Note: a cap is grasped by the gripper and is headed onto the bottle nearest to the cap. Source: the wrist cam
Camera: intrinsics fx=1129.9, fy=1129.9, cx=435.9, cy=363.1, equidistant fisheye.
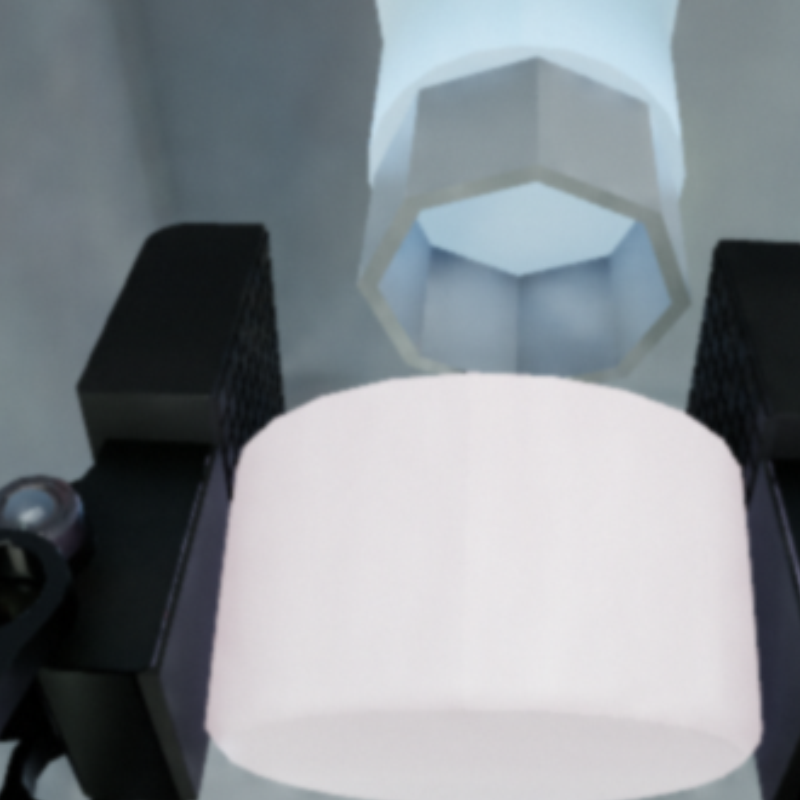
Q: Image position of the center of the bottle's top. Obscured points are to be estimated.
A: (525, 293)

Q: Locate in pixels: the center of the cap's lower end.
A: (488, 502)

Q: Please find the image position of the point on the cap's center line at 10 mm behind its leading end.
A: (485, 664)

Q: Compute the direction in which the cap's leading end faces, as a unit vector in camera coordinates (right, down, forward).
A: [0.03, -0.86, 0.52]

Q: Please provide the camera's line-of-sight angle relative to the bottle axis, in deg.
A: 46°

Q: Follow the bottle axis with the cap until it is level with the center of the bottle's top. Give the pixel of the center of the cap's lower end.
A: (498, 255)

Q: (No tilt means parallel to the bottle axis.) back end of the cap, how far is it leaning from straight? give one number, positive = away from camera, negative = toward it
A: +9°

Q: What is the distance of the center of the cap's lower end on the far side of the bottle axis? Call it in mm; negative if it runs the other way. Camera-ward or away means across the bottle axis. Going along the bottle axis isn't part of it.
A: -3.9

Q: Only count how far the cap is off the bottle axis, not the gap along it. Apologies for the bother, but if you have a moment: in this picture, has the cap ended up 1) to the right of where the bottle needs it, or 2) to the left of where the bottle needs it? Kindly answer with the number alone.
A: 2

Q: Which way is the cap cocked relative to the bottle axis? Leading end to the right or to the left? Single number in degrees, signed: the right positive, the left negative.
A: -1

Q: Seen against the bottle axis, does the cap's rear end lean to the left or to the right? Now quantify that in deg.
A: right, 1°
